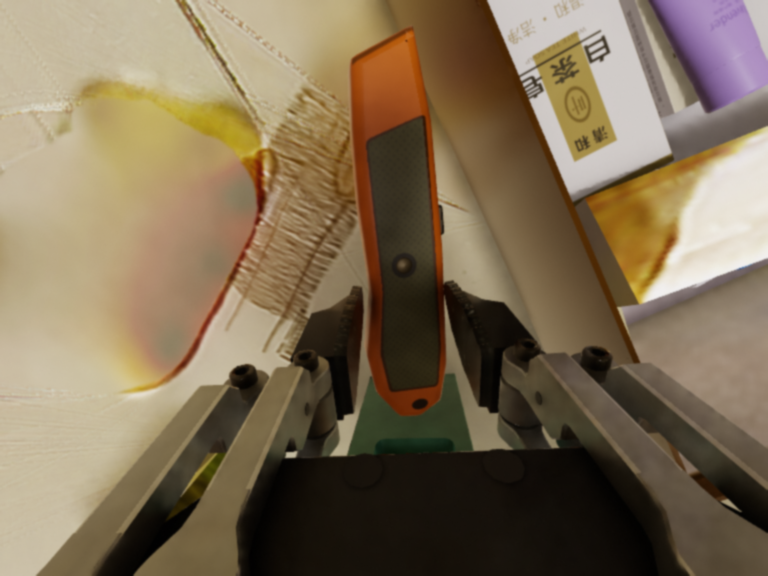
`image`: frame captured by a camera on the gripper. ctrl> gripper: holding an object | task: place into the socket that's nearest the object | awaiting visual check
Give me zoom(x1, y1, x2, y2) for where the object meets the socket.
zoom(150, 160, 510, 520)
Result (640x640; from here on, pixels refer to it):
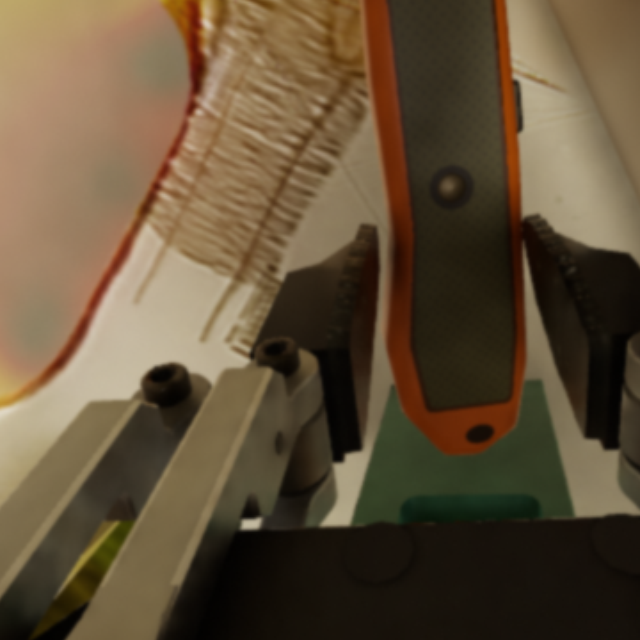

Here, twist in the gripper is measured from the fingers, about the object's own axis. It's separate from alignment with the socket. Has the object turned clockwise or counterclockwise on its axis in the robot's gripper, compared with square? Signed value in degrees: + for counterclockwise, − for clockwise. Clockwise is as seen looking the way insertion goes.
10

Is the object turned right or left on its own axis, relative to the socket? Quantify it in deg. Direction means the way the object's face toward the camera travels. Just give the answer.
right, 15°

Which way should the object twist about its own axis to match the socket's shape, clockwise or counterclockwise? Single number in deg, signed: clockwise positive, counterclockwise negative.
15

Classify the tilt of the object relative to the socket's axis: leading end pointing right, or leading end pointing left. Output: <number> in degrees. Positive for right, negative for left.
0

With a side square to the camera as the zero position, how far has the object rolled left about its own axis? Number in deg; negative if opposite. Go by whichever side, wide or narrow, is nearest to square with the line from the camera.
-11

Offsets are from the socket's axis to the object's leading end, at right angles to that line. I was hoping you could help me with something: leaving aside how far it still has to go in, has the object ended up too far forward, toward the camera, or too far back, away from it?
back

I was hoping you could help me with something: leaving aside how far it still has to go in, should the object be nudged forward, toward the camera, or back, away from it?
forward

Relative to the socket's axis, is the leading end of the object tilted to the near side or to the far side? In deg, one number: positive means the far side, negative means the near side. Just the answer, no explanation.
6

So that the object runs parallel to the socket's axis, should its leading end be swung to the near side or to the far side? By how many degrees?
near side, 6°

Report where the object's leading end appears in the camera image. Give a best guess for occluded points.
(464, 441)

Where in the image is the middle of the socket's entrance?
(469, 522)

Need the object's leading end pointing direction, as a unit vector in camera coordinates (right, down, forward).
[0.10, 0.95, 0.29]

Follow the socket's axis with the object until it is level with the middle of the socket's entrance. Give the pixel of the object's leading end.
(469, 507)
